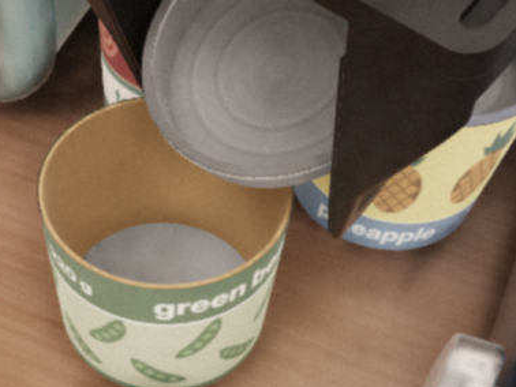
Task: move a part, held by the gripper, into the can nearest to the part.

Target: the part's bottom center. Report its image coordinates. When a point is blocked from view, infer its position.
(281, 73)

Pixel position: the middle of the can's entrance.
(165, 184)

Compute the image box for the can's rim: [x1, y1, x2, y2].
[43, 99, 287, 282]

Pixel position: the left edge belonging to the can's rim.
(44, 171)

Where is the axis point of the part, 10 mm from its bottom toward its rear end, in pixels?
(276, 47)

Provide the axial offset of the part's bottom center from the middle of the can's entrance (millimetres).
15

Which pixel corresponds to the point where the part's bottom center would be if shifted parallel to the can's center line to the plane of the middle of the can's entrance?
(271, 123)

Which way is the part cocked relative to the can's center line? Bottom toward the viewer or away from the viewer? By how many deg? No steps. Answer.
20° away

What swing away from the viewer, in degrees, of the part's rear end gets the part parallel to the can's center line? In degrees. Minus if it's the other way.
20

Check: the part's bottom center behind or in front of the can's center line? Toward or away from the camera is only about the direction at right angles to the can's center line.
Behind

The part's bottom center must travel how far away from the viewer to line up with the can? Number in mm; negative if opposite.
-25

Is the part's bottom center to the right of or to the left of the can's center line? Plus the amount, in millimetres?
25 mm right

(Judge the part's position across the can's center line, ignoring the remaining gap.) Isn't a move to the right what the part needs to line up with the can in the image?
No

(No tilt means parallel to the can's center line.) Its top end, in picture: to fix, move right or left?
right

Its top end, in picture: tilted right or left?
left
